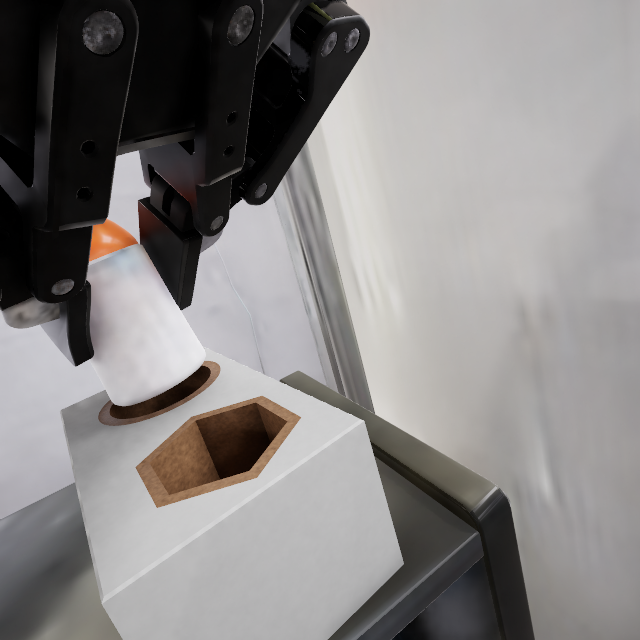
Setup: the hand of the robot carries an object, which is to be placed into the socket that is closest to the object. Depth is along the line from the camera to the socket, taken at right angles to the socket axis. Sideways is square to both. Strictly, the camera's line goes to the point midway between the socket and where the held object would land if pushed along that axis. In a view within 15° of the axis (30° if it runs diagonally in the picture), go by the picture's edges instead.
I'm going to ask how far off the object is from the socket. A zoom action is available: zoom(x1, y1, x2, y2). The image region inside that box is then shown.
zoom(60, 200, 330, 470)
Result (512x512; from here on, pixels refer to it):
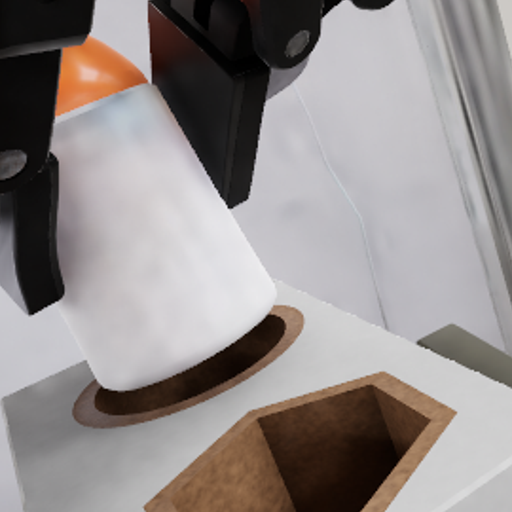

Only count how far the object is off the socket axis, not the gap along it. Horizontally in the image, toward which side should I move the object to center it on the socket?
The left.

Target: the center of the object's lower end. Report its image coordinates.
[195, 341]

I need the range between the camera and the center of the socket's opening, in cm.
16.4 cm

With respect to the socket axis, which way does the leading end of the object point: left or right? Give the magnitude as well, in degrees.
Right, 6 degrees

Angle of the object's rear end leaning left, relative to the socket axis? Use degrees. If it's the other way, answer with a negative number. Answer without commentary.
+6

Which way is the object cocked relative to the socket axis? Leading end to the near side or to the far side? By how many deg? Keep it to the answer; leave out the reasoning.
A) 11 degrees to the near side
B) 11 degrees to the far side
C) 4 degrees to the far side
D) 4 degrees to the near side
D

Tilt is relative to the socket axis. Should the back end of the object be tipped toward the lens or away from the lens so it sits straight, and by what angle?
Toward the lens, 4°

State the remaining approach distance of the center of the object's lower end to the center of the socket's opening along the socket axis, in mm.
3.0 mm

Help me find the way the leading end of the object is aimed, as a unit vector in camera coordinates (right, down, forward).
[0.38, 0.88, 0.28]

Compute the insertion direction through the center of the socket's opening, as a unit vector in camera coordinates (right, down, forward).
[0.27, 0.91, 0.30]

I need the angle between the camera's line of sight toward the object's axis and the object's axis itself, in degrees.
76 degrees

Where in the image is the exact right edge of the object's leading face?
[278, 296]

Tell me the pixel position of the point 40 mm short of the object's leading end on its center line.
[85, 150]

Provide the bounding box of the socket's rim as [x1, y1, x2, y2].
[94, 313, 285, 415]

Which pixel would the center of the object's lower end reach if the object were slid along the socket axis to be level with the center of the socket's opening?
[201, 354]

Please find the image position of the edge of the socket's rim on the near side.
[206, 391]
